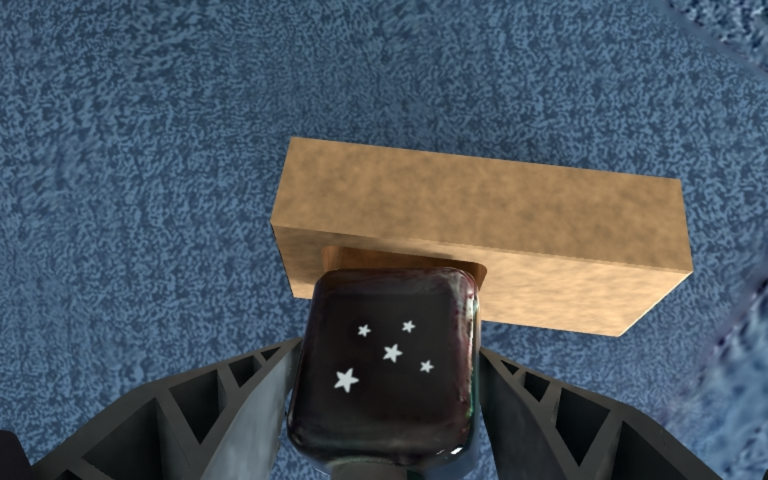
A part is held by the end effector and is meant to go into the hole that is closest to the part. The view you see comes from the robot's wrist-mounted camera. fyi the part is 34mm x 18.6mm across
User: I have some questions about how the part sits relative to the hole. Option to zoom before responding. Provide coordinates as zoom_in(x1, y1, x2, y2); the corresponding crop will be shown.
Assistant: zoom_in(250, 150, 580, 480)
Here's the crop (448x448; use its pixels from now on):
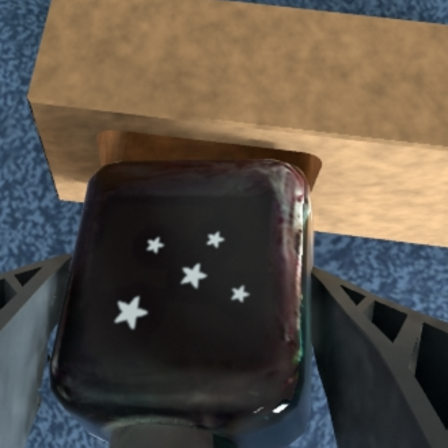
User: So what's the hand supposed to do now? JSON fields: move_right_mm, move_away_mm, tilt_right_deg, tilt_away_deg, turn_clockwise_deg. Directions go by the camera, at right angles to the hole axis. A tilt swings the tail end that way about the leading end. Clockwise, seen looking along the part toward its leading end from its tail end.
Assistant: {"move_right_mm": 0.1, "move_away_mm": 0.0, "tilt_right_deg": 0, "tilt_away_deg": 7, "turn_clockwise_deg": 13}
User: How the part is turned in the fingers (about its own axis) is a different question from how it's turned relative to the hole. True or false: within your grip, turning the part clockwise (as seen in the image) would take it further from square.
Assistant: False
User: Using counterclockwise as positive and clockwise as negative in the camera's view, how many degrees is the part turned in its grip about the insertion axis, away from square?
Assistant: +12.3°
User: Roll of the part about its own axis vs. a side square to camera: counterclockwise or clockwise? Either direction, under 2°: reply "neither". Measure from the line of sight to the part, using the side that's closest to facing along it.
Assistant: Counterclockwise
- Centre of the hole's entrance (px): (206, 168)
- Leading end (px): (203, 190)
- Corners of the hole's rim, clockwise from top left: (94, 127), (326, 154), (306, 205), (103, 180)
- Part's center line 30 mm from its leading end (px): (182, 377)
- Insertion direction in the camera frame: [0.12, -0.87, 0.47]
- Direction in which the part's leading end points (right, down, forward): [0.11, -0.81, 0.58]
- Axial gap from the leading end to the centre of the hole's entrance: 3.8 mm
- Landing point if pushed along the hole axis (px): (206, 168)
